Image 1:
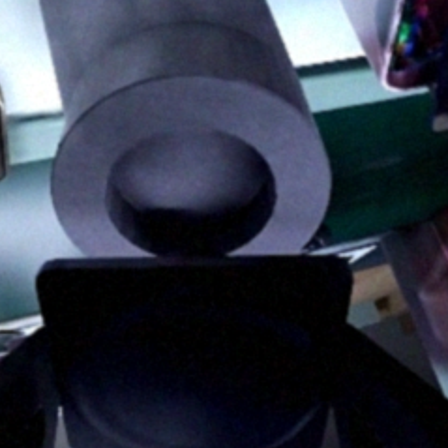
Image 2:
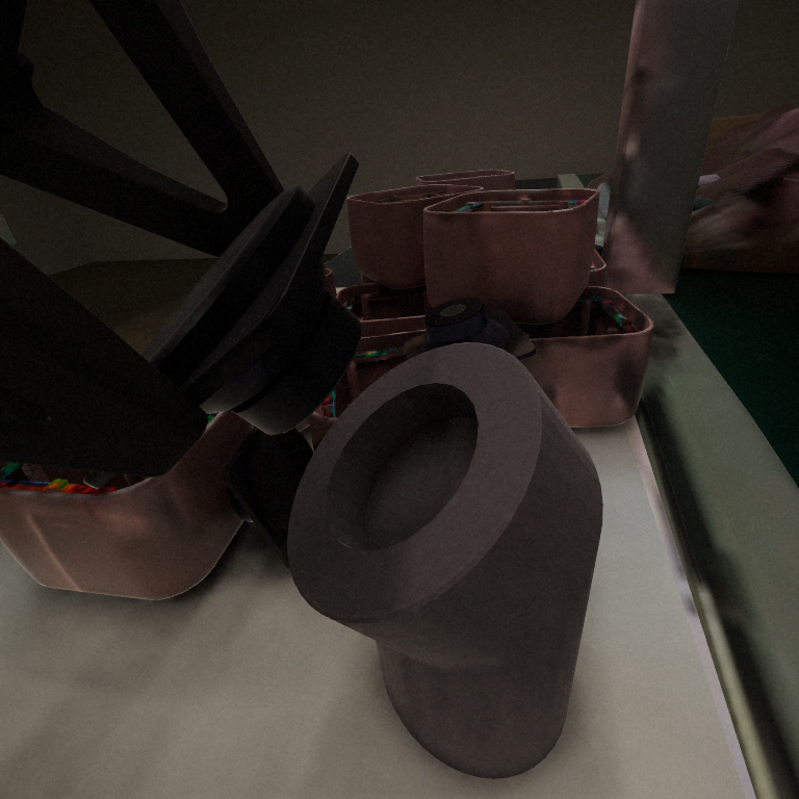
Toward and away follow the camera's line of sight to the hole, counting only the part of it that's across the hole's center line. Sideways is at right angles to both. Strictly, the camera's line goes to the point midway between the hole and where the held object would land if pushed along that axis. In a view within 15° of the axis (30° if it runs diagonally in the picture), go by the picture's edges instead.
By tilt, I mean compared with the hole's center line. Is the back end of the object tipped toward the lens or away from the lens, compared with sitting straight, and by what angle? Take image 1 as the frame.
Toward the lens, 4°

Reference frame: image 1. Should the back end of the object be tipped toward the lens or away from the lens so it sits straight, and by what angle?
Away from the lens, 4°

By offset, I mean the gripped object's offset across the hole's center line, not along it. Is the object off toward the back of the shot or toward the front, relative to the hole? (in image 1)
Toward the back

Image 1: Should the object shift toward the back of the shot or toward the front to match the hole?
Toward the front
